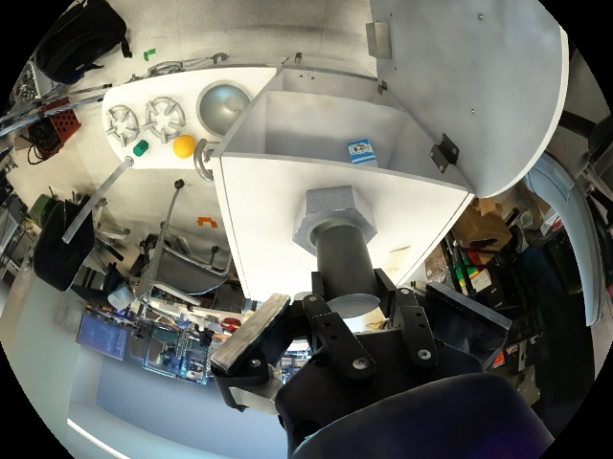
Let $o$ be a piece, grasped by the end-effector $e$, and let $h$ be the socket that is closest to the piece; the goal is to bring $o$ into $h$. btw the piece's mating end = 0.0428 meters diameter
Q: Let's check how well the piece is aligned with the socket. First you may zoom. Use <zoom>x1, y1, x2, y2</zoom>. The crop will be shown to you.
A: <zoom>210, 140, 390, 320</zoom>
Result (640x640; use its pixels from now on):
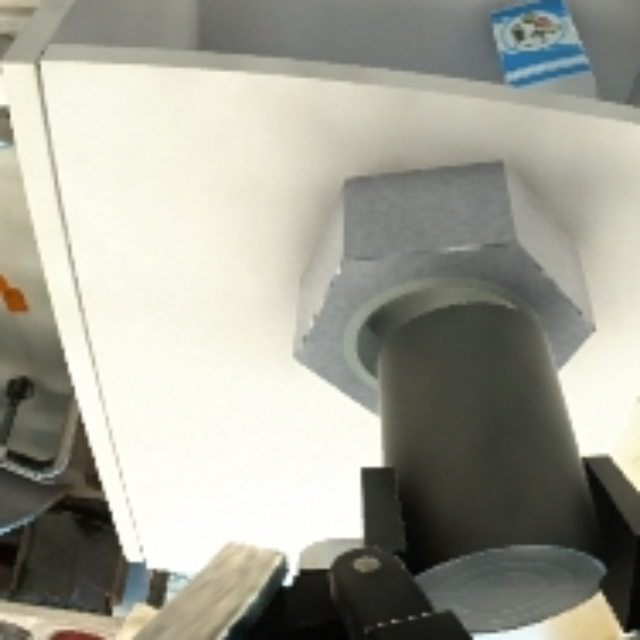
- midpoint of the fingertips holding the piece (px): x=484, y=494

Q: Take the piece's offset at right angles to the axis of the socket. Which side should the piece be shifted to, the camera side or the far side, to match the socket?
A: The far side, 2.4 mm.

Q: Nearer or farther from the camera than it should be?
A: nearer
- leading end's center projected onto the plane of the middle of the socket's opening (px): x=461, y=338
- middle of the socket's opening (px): x=443, y=346

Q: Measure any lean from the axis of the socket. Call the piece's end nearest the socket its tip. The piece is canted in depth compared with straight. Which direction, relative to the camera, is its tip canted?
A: Away from the camera
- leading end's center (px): x=463, y=360
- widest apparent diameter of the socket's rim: 175 px
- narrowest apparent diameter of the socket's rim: 109 px

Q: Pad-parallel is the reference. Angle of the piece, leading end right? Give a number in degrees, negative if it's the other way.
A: -1
